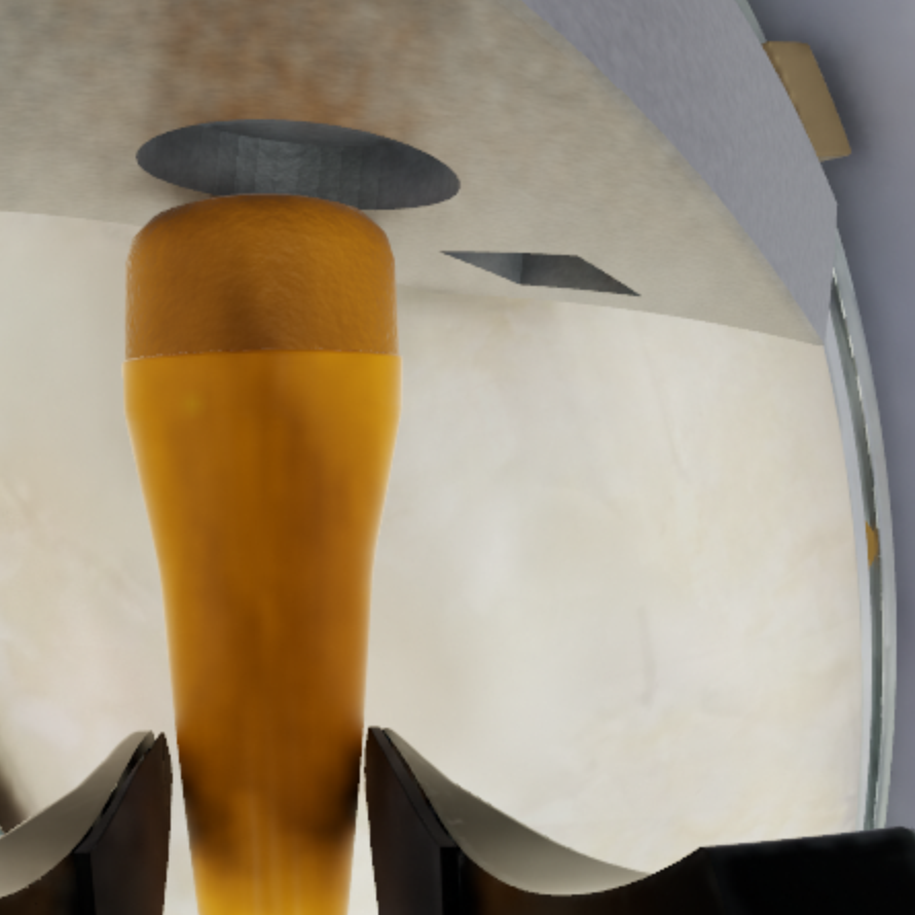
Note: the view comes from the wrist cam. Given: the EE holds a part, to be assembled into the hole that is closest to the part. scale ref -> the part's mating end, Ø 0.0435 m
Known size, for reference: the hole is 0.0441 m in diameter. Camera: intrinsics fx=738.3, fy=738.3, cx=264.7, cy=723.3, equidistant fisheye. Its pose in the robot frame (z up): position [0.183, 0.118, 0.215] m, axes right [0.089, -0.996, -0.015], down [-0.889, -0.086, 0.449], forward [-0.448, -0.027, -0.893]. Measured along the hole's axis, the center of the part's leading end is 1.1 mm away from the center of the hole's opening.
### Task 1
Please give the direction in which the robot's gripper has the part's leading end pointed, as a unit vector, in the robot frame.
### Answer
[0.99, 0.11, 0.00]

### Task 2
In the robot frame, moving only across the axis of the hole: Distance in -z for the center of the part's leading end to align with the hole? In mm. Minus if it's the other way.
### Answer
-19.5

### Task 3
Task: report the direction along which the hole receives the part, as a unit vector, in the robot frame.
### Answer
[1.00, 0.00, 0.00]

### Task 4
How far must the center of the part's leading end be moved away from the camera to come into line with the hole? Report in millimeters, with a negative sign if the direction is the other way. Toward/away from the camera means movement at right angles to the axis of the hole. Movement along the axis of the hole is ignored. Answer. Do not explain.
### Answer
-19.6

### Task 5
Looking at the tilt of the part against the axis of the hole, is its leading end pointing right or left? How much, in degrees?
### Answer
left, 6°

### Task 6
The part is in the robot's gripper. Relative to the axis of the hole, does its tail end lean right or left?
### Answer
right

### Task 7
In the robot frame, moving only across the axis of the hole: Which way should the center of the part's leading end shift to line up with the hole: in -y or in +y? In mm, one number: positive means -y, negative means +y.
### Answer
5.8

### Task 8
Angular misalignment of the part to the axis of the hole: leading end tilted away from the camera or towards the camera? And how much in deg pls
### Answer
0°
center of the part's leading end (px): (258, 205)
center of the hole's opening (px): (298, 171)
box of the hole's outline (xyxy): [136, 119, 460, 209]
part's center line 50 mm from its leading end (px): (264, 494)
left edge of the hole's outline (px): (137, 163)
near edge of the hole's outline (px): (308, 121)
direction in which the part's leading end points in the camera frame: [-0.02, -0.89, -0.45]
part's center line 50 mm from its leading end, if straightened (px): (232, 493)
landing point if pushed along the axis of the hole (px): (259, 199)
